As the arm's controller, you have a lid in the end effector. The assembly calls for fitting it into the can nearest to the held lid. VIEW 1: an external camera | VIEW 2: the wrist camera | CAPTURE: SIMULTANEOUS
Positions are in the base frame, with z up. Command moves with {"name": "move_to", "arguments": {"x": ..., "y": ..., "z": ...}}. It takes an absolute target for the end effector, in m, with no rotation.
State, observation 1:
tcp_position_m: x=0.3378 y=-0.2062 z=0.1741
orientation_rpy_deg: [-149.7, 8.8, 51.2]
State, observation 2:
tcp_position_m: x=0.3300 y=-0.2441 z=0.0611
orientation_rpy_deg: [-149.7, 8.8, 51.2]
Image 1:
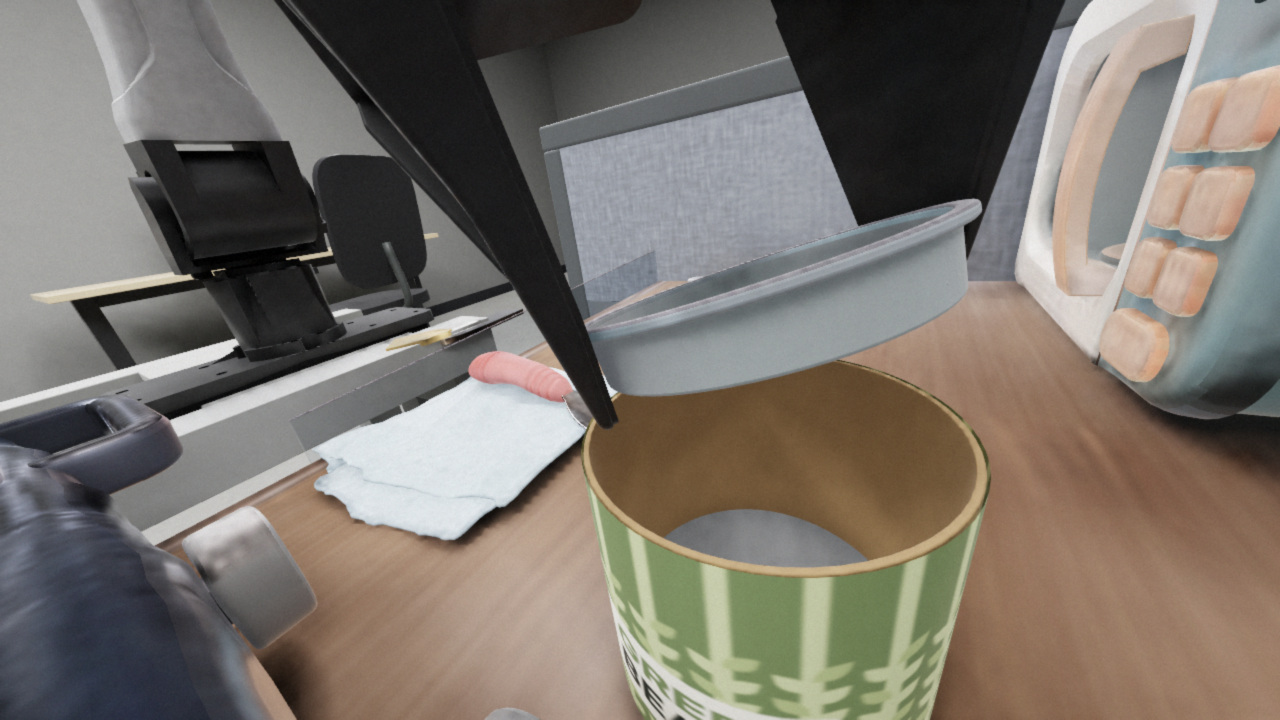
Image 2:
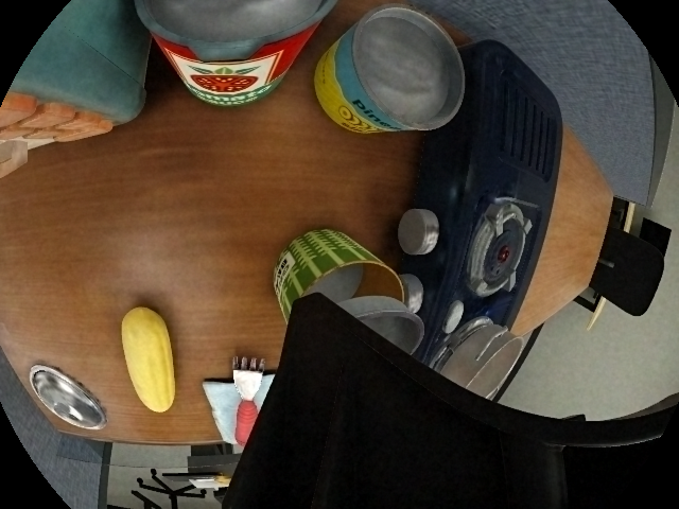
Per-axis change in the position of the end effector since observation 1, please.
x=-0.0078 y=-0.0379 z=-0.1130

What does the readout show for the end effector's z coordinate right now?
0.0611

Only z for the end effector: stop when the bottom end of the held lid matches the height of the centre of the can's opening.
{"name": "move_to", "arguments": {"x": 0.3300, "y": -0.2441, "z": 0.0467}}
